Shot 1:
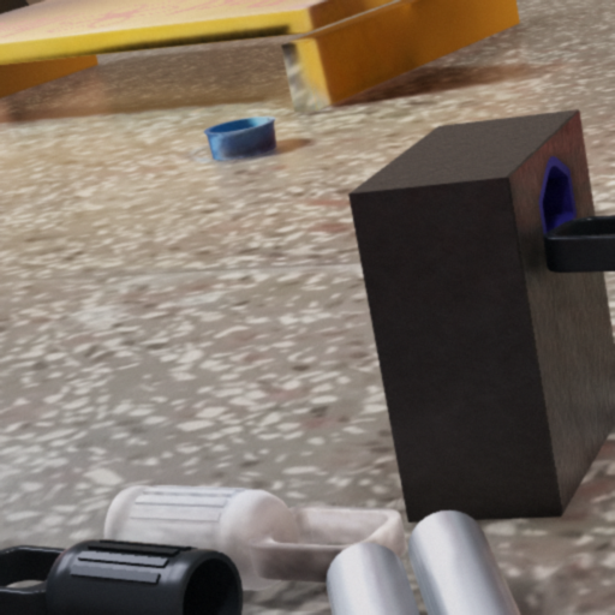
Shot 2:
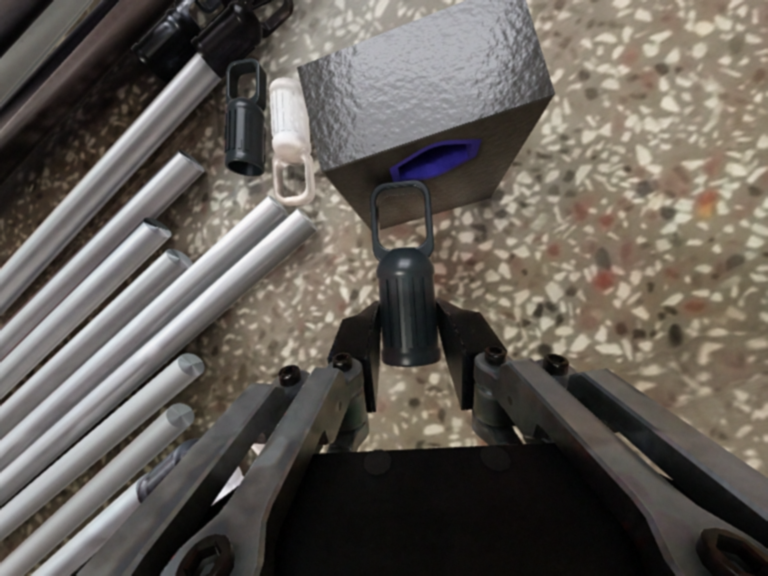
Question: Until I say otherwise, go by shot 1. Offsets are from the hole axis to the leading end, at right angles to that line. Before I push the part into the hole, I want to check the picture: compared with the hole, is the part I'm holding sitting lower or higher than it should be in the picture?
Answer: lower

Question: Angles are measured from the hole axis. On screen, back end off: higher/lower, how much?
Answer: Lower, 3°

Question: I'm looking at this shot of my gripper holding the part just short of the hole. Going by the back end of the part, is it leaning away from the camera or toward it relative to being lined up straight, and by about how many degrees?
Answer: Toward the camera, 10°

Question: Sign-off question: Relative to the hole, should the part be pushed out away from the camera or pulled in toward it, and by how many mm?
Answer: Out away from the camera, 15.4 mm
